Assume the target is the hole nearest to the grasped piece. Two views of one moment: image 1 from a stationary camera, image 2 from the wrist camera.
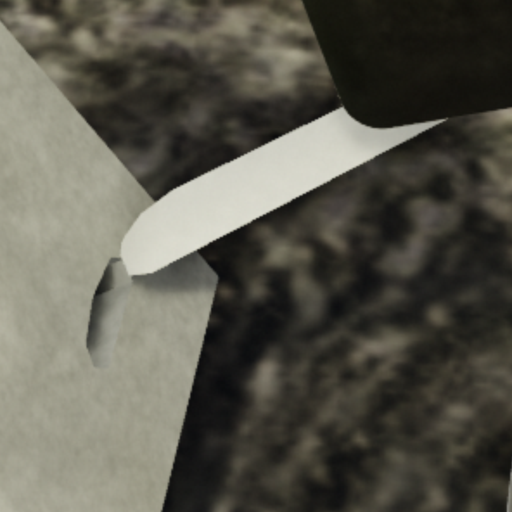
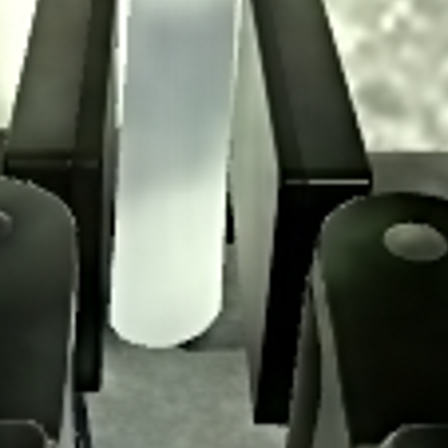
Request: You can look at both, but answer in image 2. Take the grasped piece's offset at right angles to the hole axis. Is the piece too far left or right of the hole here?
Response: left

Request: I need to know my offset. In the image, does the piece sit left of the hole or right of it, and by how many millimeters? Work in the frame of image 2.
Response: Left of it, 8.5 mm

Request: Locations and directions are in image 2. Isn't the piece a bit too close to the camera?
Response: Yes

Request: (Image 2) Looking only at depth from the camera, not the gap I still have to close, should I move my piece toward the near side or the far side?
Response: Toward the far side.

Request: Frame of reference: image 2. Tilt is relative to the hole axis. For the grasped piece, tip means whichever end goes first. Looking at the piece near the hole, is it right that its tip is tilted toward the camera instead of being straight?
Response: No

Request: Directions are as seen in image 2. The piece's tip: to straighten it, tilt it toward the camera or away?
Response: Toward, by 5°.

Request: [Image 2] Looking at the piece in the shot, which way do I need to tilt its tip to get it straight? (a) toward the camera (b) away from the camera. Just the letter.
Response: a
